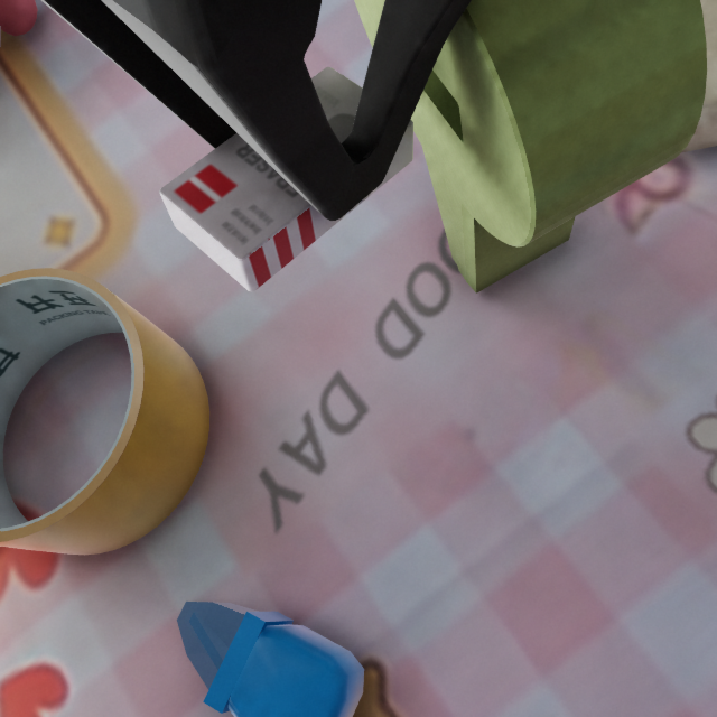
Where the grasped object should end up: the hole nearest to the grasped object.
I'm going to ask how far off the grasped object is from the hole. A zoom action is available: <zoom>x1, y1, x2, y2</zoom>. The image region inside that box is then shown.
<zoom>110, 0, 530, 420</zoom>
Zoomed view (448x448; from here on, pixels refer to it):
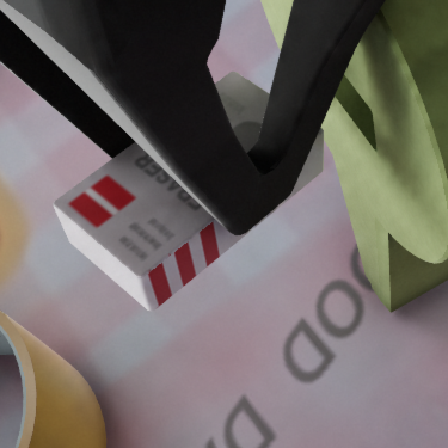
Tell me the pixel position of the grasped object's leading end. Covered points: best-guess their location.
(279, 119)
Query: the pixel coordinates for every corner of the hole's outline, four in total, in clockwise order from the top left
(302, 19), (372, 111), (377, 153), (312, 65)
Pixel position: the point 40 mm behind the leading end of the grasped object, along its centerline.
(125, 238)
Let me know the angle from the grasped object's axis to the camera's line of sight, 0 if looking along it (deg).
60°
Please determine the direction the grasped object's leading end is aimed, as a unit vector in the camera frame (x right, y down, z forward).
[0.71, -0.65, 0.29]
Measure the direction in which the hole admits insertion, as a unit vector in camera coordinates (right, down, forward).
[0.87, -0.50, -0.02]
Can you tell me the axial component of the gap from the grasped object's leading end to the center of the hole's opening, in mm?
14 mm
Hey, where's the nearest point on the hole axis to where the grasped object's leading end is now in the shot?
(280, 121)
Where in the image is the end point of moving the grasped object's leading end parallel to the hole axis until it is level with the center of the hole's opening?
(339, 84)
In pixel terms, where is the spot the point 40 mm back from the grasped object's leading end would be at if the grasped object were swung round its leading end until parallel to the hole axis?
(105, 221)
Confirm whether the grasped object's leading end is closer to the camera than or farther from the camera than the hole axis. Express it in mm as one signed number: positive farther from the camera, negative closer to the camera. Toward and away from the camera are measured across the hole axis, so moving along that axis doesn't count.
-1
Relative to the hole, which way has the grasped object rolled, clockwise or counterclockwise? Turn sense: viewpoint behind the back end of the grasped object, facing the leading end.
counterclockwise
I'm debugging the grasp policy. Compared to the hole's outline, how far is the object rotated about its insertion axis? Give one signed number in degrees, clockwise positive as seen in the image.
-2°
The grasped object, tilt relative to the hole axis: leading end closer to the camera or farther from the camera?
farther
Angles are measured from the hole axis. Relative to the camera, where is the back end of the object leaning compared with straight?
Toward the camera
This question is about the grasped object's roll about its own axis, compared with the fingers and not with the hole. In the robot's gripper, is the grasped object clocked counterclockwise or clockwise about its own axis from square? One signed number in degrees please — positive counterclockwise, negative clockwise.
1
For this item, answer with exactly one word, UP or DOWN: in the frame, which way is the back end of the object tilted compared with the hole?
DOWN
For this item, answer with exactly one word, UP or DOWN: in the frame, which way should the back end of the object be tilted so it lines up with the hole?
UP
